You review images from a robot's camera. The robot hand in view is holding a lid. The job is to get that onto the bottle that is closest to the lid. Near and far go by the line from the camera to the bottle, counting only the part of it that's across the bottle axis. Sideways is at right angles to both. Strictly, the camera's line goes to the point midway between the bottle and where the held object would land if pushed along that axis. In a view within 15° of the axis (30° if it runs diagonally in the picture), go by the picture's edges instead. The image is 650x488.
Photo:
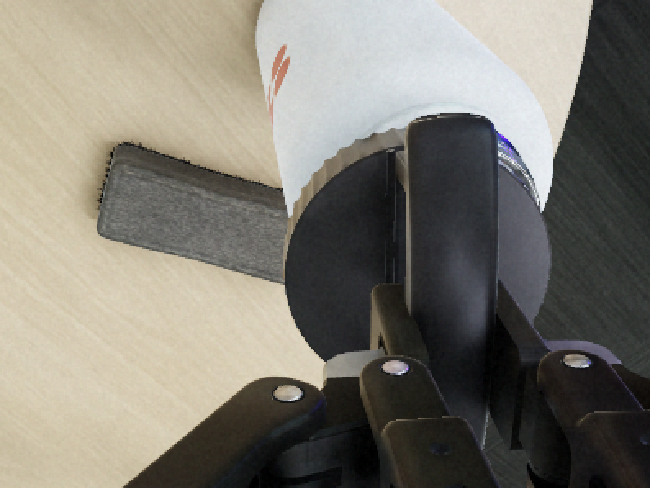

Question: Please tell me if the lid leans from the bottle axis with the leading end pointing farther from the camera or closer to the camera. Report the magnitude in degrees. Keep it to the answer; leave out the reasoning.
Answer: farther, 10.3 degrees
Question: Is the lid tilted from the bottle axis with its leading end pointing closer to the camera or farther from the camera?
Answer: farther
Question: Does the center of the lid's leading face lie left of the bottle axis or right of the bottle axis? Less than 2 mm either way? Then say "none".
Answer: left
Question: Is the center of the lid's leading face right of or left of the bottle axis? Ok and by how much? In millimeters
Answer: left, 12.3 mm
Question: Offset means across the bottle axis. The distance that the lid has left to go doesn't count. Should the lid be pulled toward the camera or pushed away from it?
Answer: pushed
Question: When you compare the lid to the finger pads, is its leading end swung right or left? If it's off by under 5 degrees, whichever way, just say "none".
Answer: none
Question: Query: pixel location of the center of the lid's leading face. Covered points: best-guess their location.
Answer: (405, 248)
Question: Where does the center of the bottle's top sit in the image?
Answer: (447, 235)
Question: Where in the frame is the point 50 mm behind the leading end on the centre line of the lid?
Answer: (438, 327)
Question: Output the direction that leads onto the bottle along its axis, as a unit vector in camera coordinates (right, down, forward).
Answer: [-0.09, -0.56, 0.82]
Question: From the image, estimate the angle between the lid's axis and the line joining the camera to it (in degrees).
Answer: 22.1 degrees
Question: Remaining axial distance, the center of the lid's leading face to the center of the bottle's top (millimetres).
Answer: 12.7 mm
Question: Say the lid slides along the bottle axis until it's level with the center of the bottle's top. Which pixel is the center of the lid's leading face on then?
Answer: (396, 227)
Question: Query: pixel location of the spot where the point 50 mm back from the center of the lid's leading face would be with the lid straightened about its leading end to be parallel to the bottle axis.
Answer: (453, 357)
